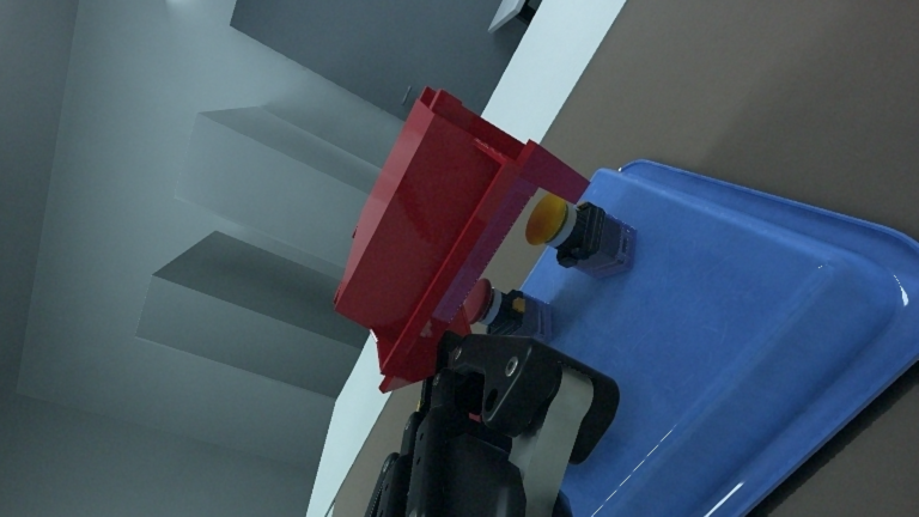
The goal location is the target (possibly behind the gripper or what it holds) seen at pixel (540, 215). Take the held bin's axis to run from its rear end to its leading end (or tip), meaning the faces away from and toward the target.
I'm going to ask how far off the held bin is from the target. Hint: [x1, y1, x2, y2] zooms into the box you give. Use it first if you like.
[330, 30, 650, 350]
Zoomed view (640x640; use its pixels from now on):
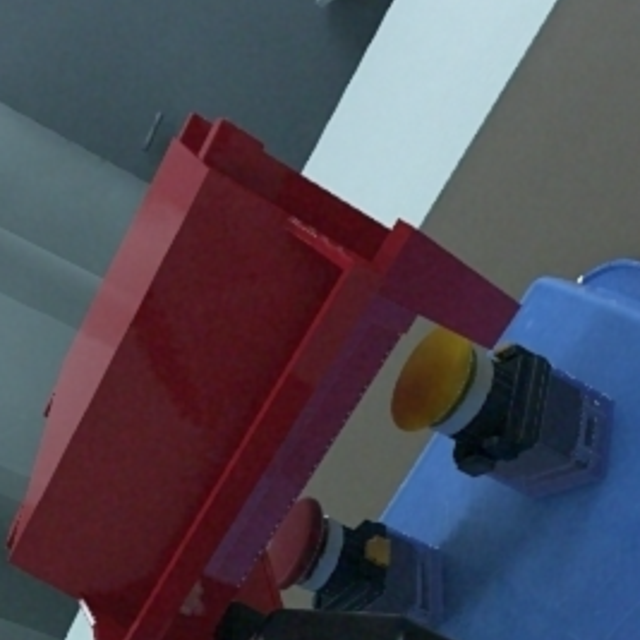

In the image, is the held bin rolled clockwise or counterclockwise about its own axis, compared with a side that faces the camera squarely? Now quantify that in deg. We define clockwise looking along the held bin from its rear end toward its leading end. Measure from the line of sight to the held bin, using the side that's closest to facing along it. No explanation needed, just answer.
12° clockwise

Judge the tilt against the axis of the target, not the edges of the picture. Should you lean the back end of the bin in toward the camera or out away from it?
away

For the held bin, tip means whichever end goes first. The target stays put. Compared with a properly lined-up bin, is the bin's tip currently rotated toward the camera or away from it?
The tip is rotated 3° away from the camera.

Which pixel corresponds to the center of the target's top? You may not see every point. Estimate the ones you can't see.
(420,372)

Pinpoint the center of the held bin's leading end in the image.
(322,403)

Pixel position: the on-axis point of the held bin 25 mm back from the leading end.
(257,369)

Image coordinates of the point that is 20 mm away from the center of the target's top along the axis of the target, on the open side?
(370,346)

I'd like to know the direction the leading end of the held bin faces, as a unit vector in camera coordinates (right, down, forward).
[0.86, 0.40, 0.33]

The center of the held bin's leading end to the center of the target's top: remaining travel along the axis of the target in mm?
27 mm

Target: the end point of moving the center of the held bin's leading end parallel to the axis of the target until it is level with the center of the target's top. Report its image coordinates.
(390,436)

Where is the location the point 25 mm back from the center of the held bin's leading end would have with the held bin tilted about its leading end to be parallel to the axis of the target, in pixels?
(255,369)
